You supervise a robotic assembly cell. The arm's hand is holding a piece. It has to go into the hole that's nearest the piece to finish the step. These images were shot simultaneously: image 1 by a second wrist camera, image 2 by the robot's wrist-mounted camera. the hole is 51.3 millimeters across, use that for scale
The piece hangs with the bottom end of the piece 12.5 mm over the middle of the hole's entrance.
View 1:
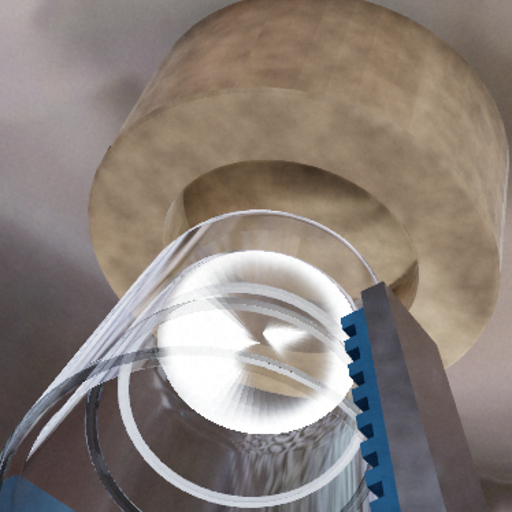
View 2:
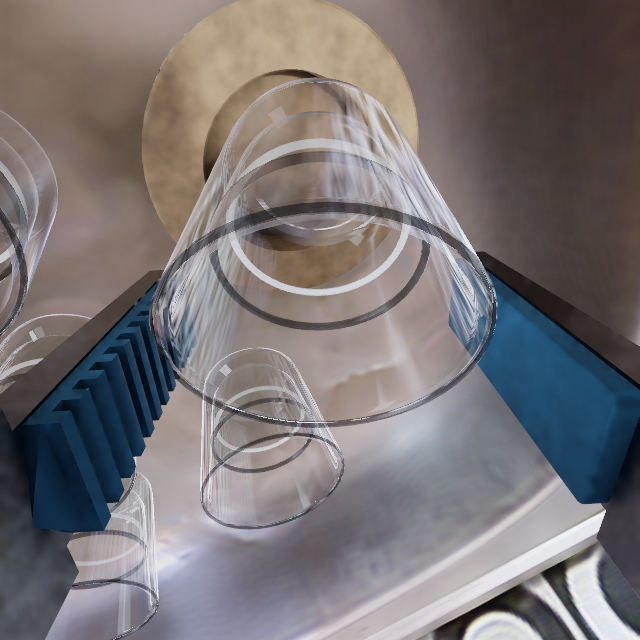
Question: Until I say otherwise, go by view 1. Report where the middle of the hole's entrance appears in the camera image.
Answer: (289, 263)
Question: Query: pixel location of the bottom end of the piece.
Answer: (265, 323)
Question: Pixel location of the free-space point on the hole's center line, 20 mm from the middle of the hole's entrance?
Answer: (264, 340)
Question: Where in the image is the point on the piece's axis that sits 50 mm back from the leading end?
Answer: (217, 491)
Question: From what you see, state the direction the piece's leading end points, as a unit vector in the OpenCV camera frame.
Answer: [0.03, -0.28, 0.96]
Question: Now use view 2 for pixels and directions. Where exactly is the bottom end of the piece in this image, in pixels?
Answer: (316, 171)
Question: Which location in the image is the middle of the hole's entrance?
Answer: (293, 170)
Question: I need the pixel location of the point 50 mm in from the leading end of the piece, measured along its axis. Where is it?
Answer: (322, 306)
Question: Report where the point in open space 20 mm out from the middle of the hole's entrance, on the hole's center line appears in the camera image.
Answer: (311, 190)
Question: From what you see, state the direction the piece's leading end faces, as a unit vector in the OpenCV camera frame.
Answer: [-0.03, -0.75, 0.66]
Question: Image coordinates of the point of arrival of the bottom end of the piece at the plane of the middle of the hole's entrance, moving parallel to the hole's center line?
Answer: (304, 161)
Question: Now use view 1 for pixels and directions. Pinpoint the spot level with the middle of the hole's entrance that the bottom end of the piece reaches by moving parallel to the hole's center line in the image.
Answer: (280, 276)
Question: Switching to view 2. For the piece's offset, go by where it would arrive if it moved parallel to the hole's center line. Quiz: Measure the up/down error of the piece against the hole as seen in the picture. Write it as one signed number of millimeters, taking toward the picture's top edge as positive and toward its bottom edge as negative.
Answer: +3 mm
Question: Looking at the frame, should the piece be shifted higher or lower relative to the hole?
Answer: Lower
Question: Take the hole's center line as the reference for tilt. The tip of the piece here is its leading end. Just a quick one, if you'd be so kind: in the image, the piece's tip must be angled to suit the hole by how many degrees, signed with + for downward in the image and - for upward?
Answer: +14°
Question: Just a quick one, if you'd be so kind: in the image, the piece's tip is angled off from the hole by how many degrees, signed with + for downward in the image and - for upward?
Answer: -14°
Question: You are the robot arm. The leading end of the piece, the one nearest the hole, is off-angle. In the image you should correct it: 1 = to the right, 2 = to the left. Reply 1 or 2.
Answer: 2
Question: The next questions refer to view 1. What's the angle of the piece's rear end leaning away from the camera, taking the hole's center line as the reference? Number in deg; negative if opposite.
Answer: -20
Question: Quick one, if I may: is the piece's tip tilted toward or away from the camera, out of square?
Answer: Away
